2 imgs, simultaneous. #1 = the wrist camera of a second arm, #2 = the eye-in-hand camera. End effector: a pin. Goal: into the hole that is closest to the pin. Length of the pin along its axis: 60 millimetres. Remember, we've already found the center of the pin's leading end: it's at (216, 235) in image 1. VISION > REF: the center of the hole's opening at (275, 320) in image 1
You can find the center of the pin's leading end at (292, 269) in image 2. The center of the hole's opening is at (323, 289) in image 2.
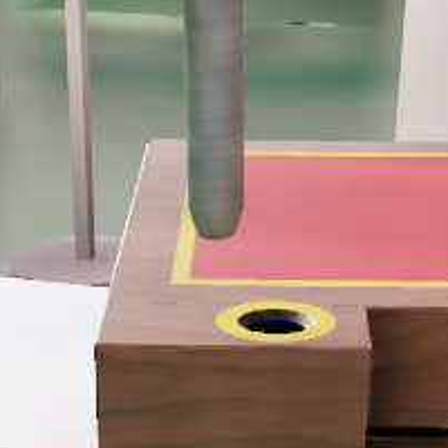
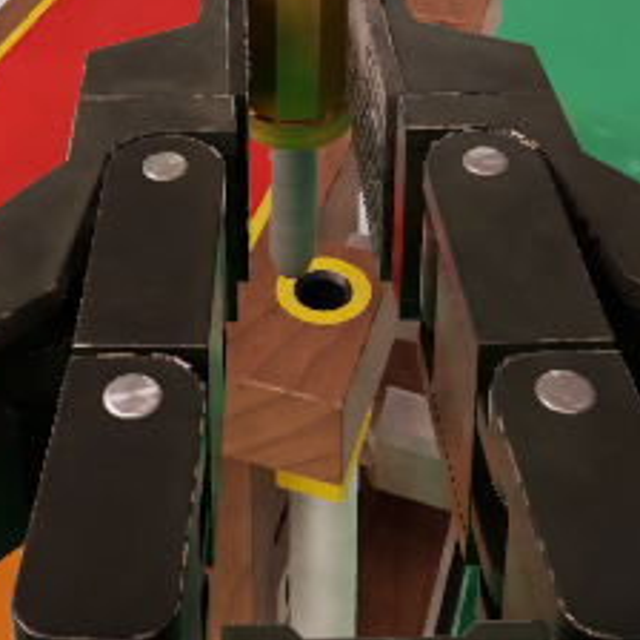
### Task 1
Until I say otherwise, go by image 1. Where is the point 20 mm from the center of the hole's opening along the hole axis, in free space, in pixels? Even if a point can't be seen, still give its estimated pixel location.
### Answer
(282, 120)
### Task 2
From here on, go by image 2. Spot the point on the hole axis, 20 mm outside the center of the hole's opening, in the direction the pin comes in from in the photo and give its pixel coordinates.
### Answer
(324, 168)
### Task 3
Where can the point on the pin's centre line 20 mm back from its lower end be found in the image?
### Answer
(294, 144)
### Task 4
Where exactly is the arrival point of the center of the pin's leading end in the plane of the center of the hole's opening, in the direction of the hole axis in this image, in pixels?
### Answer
(293, 318)
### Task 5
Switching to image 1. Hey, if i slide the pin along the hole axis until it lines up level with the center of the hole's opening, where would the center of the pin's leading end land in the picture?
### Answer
(215, 313)
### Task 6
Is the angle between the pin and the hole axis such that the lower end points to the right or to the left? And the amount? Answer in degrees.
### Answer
1.2 degrees right
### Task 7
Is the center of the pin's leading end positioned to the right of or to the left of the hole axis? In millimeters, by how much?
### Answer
7 mm left
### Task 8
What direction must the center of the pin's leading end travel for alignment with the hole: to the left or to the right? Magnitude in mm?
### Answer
7 mm right
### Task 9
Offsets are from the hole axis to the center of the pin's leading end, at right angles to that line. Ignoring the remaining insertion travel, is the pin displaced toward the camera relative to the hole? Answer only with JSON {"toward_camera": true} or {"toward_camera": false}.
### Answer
{"toward_camera": false}
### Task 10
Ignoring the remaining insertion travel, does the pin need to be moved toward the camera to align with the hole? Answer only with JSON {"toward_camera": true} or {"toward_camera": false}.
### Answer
{"toward_camera": true}
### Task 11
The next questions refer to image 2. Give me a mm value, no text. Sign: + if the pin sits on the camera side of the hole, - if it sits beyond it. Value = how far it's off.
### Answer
6
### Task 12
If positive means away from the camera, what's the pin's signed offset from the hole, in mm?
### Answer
-6 mm
